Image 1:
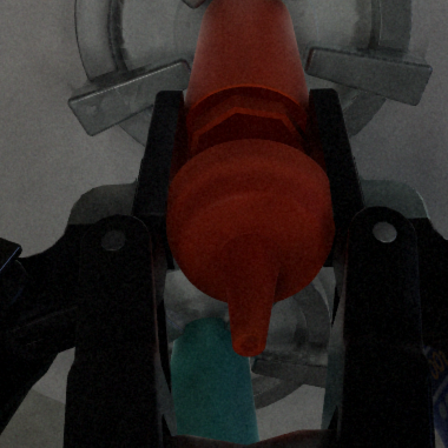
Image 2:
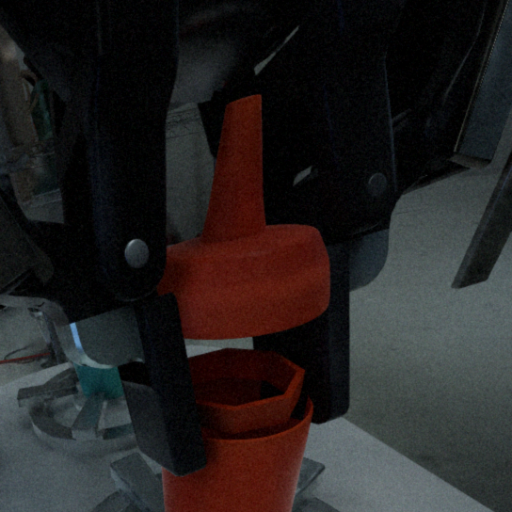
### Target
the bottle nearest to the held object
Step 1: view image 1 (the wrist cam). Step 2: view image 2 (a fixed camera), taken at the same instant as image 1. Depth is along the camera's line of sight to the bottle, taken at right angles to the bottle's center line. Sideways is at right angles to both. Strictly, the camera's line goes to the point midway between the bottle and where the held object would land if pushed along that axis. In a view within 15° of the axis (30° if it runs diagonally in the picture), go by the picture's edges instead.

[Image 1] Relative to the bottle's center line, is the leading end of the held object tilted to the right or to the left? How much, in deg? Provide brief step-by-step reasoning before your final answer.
Leading end at (250, 210)
30 mm back along its center line: (256, 329)
If it were straight, that would be at (259, 330)
The difference has a component of 3.2 px to the left
At about 6.45 px/mm, that's 3.2 / 6.45 = 0.5 mm
Its tail end leans asin(0.5 / 30) = 1° that way, so its leading end points to the right
=> right, 1°

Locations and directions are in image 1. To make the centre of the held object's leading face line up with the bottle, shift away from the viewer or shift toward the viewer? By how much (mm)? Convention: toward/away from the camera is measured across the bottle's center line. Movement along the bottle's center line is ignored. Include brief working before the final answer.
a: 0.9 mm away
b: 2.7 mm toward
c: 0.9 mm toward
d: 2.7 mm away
Image 1: leading end at (250, 210), bottle at (248, 162)
Image 2: leading end at (226, 309), bottle at (231, 374)
Let g be the gap along the axis, d the offset away from image 1's camera, and s the offset to the right in image 1
s ≈ -0.2 mm
In image 1 it looks 10.0 mm out along the axis: 0.53 g + 0.85 d = 10.0
In image 2 it looks 13.8 mm out along the axis: 0.88 g + 0.36 d - 0.32 s = 13.8
Solving: g = 14.5 mm, d = 2.7 mm
=> b
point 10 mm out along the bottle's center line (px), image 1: (249, 187)
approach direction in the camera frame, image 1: [-0.06, -0.44, 0.90]
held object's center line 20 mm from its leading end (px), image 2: (234, 195)
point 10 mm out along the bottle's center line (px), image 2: (233, 333)
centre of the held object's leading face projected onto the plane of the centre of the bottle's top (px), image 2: (223, 370)
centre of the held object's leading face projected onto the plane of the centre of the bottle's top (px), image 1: (248, 172)
